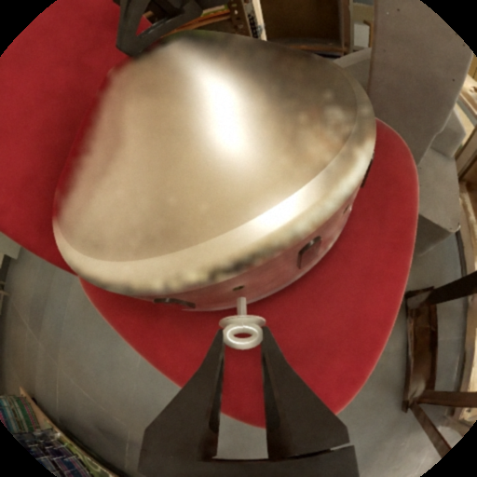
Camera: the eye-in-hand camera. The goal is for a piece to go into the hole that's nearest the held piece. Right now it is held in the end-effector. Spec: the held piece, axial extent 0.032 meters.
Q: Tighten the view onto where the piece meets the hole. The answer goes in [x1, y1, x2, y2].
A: [200, 270, 300, 370]
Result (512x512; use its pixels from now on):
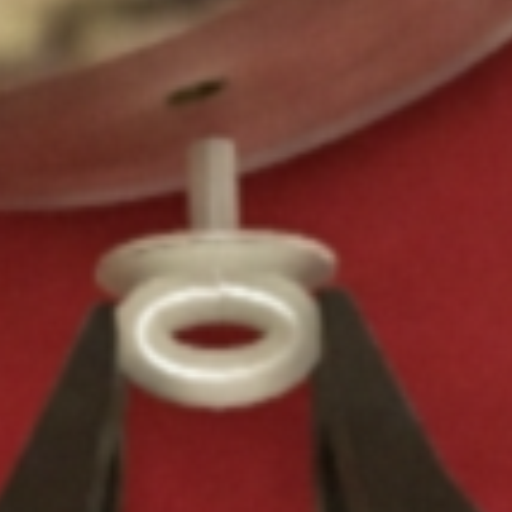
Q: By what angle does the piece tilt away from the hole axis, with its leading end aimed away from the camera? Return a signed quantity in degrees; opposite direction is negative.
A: 15
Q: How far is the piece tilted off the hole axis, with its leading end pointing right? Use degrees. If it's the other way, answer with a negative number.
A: 14
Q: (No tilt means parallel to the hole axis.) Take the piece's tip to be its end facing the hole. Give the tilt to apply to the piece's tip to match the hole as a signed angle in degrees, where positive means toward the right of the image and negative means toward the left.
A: -14°
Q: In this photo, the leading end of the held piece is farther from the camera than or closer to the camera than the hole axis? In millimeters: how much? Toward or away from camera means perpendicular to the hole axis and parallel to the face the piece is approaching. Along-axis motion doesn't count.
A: Hard to tell from this view: probably between 0.0 mm and 11.0 mm farther. A closer look or another angle would help.
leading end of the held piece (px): (211, 147)
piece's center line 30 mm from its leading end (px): (220, 392)
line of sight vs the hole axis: 77°
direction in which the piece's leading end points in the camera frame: [-0.03, -0.76, 0.65]
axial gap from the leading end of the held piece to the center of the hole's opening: 5.1 mm
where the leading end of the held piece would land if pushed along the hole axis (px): (198, 108)
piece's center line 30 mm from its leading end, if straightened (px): (289, 384)
